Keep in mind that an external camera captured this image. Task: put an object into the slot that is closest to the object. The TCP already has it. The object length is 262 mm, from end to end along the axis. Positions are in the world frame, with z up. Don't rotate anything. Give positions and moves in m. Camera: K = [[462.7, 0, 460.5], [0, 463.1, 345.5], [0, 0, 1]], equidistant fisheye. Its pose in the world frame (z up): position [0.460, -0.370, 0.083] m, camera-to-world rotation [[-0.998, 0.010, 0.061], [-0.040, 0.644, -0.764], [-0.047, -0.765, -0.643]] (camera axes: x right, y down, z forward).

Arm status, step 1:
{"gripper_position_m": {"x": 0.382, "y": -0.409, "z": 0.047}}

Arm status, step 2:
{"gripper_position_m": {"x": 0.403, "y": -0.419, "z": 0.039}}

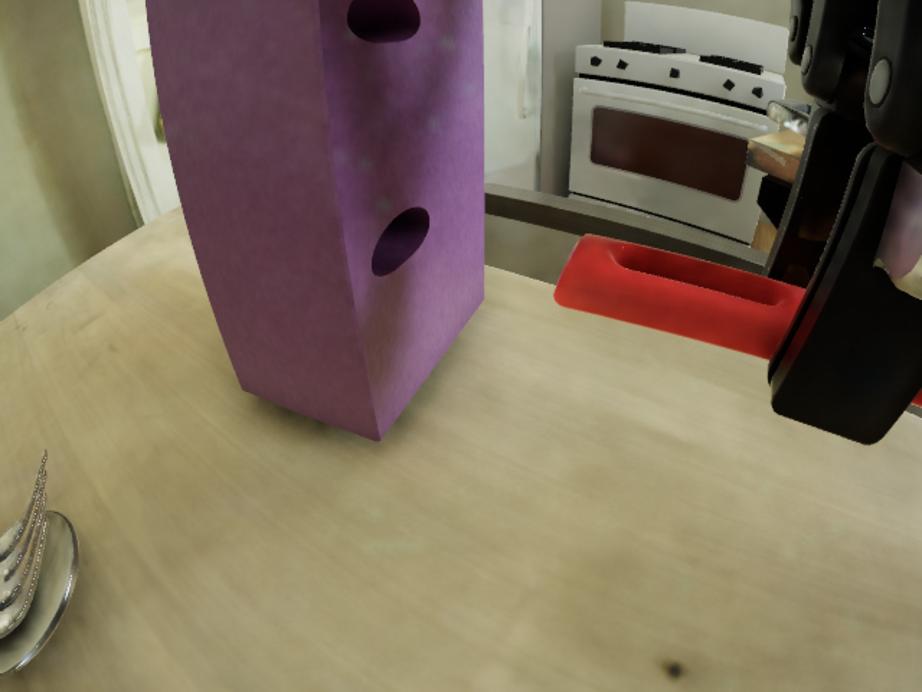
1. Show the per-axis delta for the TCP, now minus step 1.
{"x": 0.021, "y": -0.010, "z": -0.008}
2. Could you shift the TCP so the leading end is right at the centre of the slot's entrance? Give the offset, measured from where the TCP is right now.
{"x": 0.030, "y": -0.012, "z": -0.001}
